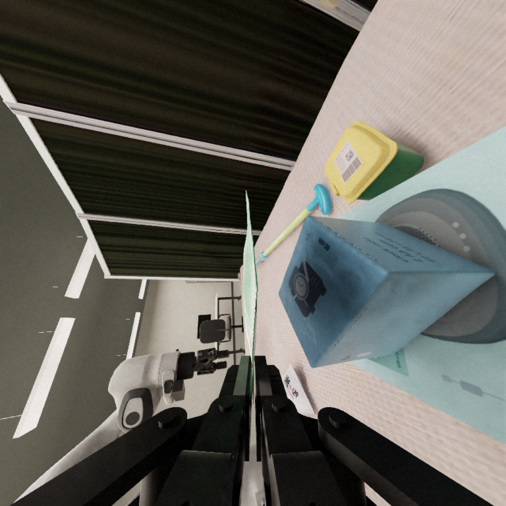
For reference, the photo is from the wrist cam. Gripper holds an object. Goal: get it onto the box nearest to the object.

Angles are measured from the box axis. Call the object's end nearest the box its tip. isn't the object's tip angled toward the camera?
yes
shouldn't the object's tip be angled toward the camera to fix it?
no
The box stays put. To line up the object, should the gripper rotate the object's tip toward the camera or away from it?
Rotate the tip 14° away from the camera.
